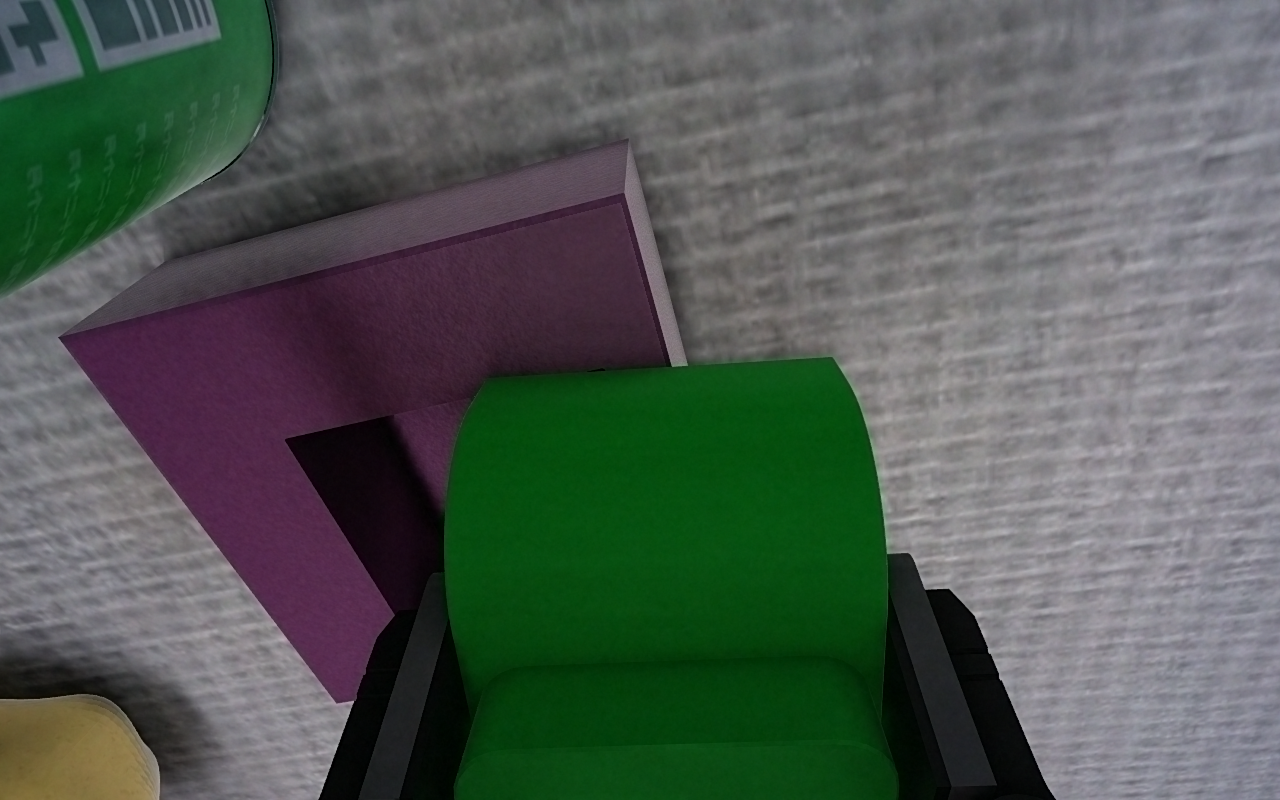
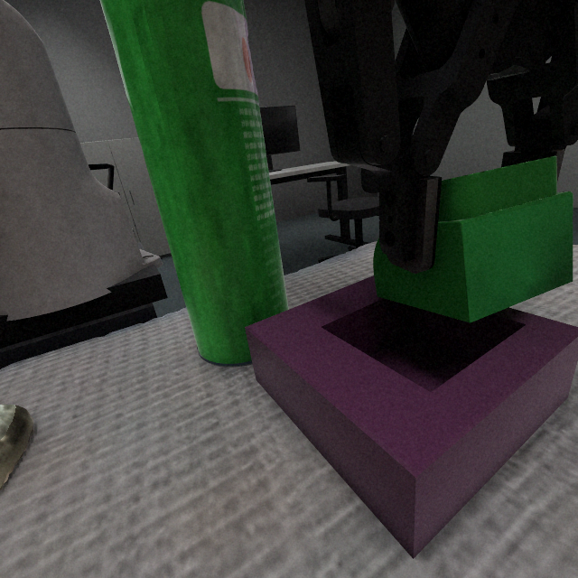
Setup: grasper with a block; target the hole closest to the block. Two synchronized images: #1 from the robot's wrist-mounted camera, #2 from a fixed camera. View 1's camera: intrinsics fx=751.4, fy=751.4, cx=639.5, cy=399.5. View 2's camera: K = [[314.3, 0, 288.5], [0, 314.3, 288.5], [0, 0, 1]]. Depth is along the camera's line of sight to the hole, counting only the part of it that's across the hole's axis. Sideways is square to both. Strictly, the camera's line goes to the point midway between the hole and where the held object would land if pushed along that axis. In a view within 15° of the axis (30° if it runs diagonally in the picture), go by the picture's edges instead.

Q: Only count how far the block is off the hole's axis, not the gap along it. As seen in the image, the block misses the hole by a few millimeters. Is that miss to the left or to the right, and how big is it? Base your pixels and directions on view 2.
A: To the right, 19.3 mm
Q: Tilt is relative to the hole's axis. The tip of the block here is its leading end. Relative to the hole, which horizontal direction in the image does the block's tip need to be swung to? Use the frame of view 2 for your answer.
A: Left
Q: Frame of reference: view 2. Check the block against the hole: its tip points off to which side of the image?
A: Right
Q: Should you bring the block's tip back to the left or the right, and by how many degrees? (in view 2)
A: The left, 8°
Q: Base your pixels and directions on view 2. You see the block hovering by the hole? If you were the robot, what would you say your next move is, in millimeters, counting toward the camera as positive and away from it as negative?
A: +29.5 mm
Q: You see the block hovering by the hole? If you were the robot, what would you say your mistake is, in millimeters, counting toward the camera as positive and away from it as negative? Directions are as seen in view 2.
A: -29.5 mm
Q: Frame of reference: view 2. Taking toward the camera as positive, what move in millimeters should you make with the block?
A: 29.5 mm
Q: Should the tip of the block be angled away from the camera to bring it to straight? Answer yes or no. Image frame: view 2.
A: yes
